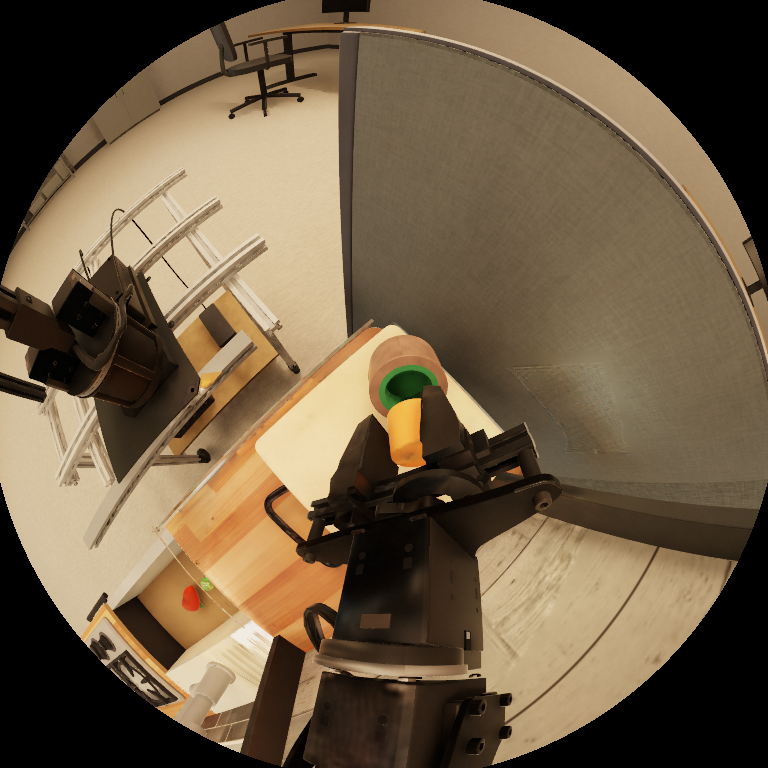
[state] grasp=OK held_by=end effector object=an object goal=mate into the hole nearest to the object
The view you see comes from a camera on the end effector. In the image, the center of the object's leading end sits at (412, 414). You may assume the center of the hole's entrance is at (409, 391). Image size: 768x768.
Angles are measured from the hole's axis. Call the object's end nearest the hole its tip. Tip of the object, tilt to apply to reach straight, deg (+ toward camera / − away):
-14°
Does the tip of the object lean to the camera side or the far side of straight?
It leans to the camera side, by 14°.
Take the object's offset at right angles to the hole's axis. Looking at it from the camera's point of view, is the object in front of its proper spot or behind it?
behind
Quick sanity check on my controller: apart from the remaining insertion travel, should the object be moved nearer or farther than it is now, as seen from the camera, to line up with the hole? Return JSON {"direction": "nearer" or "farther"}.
{"direction": "nearer"}
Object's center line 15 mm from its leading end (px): (416, 437)
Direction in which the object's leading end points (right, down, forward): [-0.08, -0.70, 0.71]
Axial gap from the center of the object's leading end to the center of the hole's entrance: 18.2 mm
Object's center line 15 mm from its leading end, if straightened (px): (416, 432)
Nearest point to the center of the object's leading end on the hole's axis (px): (413, 410)
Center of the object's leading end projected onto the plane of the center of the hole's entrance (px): (408, 395)
